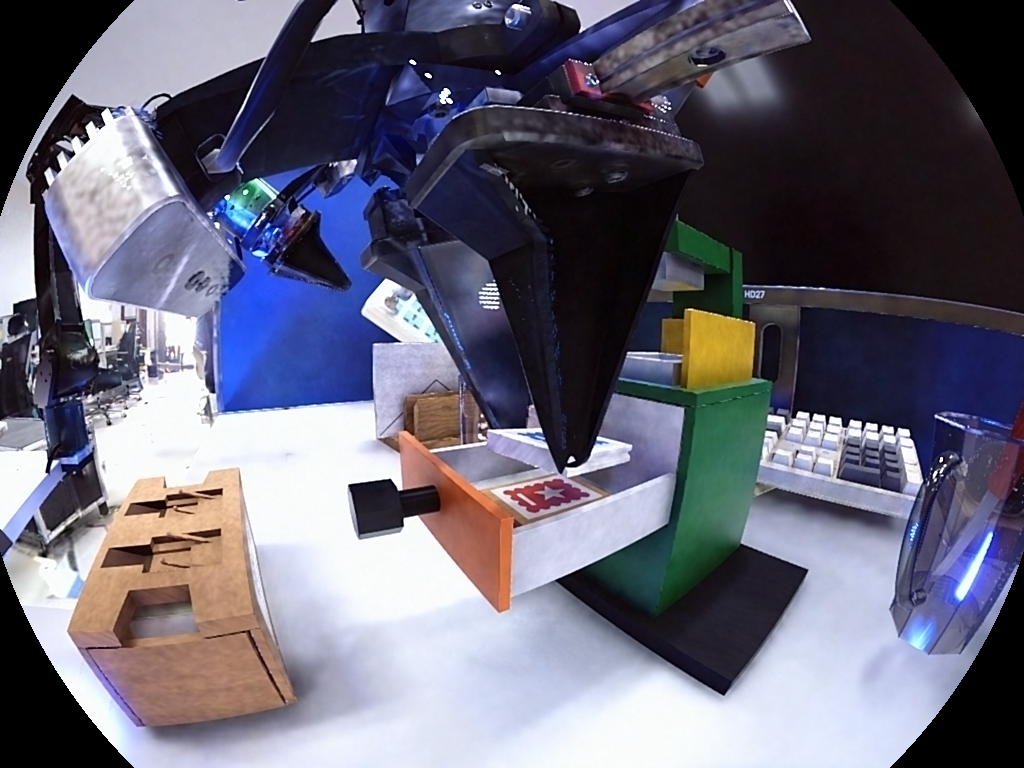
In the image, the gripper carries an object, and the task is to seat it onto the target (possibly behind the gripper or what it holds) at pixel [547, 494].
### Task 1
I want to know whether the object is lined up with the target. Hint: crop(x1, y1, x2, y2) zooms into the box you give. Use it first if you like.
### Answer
crop(430, 340, 700, 610)
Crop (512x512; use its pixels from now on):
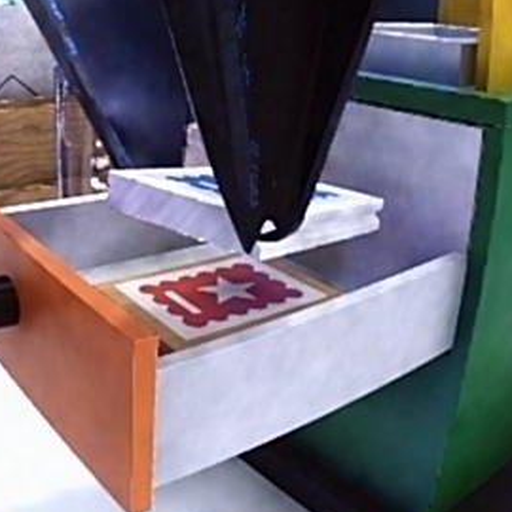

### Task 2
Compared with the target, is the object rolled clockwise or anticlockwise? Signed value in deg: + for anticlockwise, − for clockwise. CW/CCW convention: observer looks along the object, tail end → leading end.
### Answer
16.9

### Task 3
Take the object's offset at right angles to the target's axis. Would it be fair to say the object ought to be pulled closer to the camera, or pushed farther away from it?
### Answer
pushed

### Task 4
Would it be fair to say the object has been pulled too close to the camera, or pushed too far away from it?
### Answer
pulled

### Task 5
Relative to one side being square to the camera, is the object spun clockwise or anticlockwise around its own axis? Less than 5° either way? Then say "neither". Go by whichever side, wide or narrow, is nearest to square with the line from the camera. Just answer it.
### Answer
clockwise

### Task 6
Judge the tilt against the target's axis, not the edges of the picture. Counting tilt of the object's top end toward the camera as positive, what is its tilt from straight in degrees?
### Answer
-6.7°

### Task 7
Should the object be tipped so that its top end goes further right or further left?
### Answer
left

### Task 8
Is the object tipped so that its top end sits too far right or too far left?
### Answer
right

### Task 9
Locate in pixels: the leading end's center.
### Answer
(250, 220)

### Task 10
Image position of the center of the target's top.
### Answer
(221, 292)

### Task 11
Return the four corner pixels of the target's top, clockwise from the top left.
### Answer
(92, 283), (254, 248), (351, 297), (175, 352)

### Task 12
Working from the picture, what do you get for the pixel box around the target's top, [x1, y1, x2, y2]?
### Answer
[92, 248, 351, 352]

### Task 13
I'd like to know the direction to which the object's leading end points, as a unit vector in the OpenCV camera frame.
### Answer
[-0.15, 0.99, 0.04]

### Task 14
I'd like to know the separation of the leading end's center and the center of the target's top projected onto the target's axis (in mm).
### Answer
19 mm

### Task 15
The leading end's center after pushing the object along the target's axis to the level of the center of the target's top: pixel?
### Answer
(243, 319)
